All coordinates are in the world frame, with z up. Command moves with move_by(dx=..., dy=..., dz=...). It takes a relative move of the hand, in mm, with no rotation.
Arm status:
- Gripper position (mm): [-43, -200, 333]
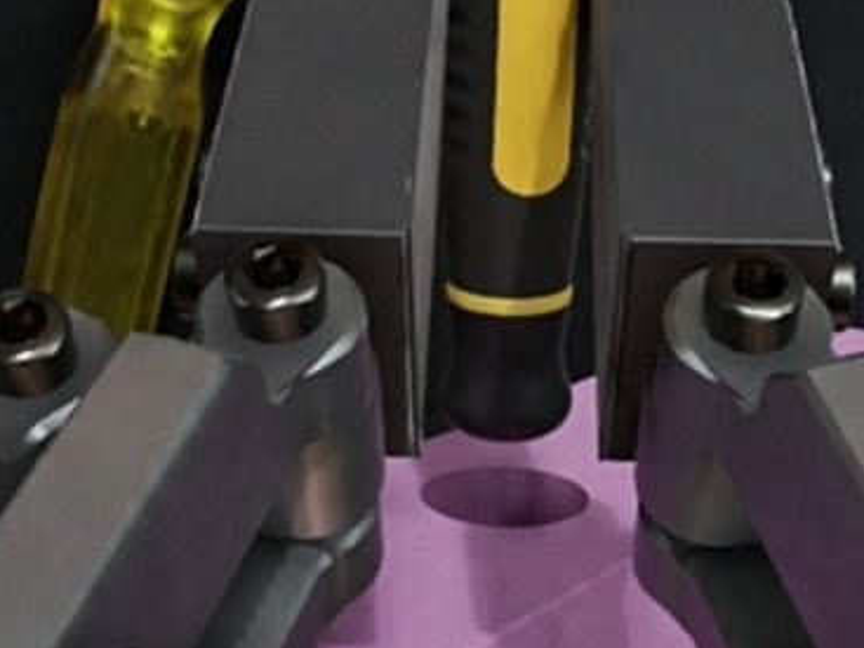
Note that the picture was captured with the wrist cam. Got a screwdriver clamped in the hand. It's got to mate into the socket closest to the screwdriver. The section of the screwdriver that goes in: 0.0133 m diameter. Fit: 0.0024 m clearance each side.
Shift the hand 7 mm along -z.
move_by(dx=0, dy=0, dz=-7)
